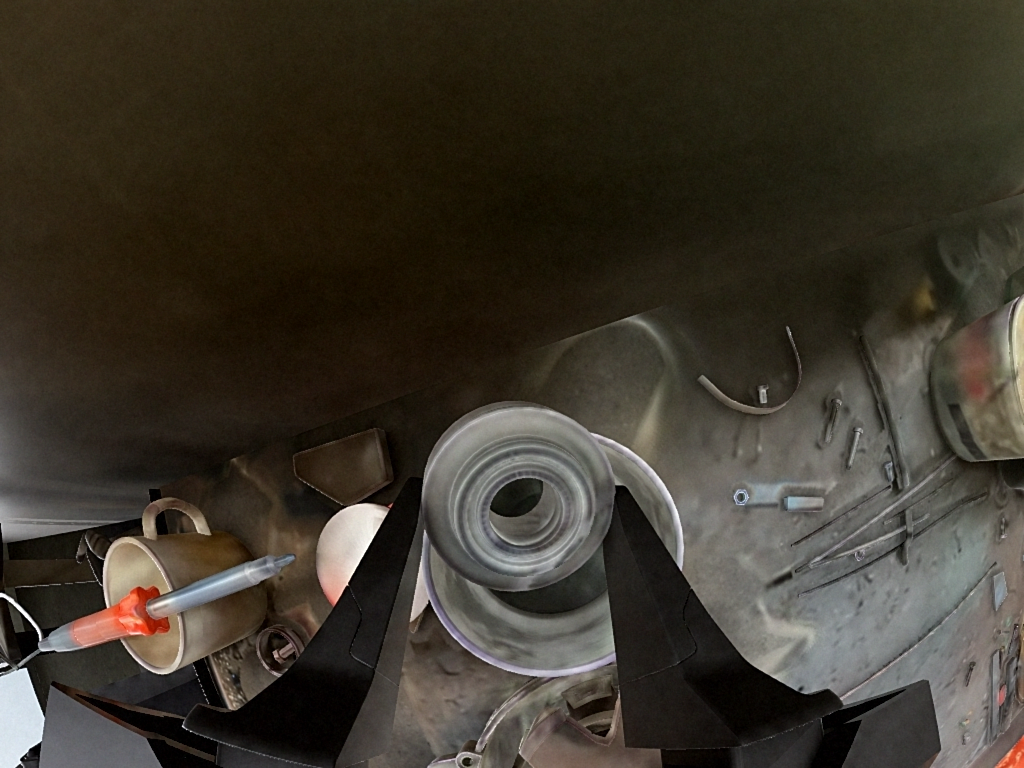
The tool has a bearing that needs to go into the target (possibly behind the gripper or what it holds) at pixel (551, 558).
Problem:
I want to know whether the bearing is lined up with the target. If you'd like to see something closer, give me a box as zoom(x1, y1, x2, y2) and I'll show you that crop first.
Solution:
zoom(240, 158, 850, 768)
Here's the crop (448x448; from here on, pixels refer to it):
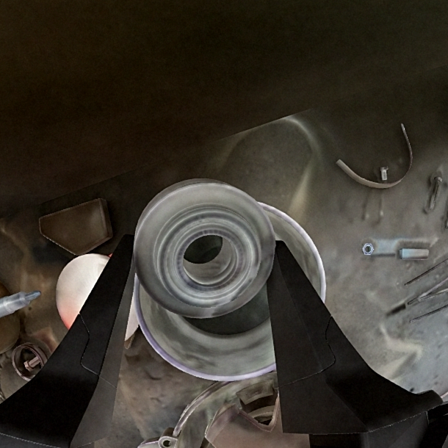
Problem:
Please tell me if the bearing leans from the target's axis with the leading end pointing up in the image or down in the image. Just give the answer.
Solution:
Up
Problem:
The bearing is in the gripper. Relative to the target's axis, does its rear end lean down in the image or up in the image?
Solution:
Down
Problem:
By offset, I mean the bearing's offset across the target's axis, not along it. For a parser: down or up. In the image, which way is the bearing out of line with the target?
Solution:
up
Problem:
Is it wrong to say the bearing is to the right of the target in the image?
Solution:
Yes
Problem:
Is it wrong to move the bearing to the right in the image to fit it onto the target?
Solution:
No
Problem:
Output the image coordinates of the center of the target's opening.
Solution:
[228, 294]
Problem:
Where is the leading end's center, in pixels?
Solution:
[200, 242]
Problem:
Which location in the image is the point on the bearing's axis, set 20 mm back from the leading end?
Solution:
[209, 259]
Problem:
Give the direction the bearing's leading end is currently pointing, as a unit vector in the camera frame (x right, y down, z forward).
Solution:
[-0.14, -0.05, 0.99]
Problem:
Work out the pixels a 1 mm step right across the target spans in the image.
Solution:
2.3
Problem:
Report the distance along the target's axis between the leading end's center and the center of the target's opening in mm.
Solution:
Unclear when looking along the axis: about 7 to 22 mm. A look from the side would help.
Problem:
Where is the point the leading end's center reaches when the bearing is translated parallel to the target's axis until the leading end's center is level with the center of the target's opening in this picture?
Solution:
[204, 242]
